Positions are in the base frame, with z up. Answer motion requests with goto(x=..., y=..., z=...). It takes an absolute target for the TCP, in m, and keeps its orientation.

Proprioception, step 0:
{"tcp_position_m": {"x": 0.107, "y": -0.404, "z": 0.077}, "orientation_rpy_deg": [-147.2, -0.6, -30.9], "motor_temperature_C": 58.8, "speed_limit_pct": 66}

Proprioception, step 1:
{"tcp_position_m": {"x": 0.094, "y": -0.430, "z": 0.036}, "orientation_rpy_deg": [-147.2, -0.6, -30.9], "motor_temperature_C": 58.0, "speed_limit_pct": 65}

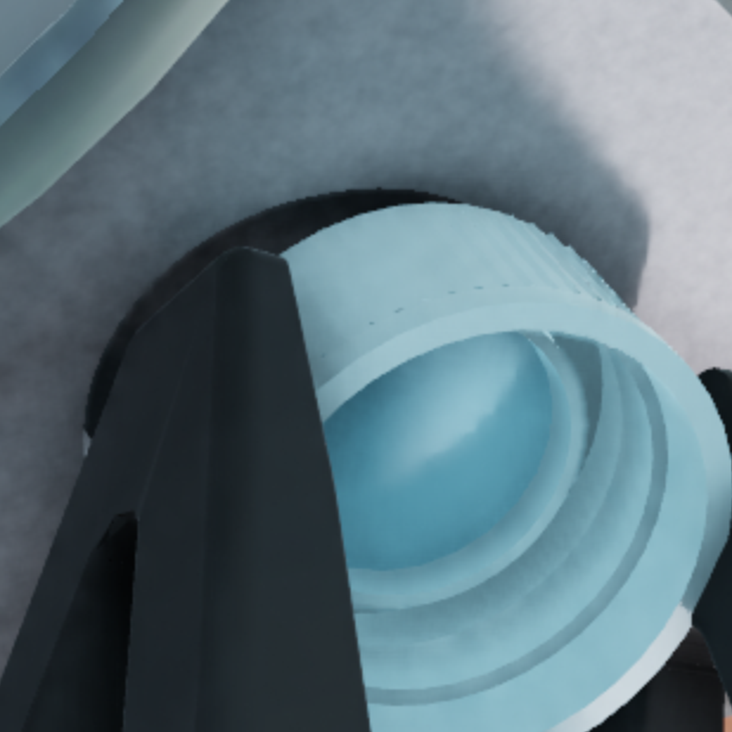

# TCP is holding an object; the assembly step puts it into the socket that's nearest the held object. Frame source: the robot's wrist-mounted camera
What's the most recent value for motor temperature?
58.0 C
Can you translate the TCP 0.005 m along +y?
goto(x=0.094, y=-0.425, z=0.036)
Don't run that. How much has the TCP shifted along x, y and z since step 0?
{"x": -0.013, "y": -0.026, "z": -0.041}
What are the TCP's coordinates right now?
{"x": 0.094, "y": -0.430, "z": 0.036}
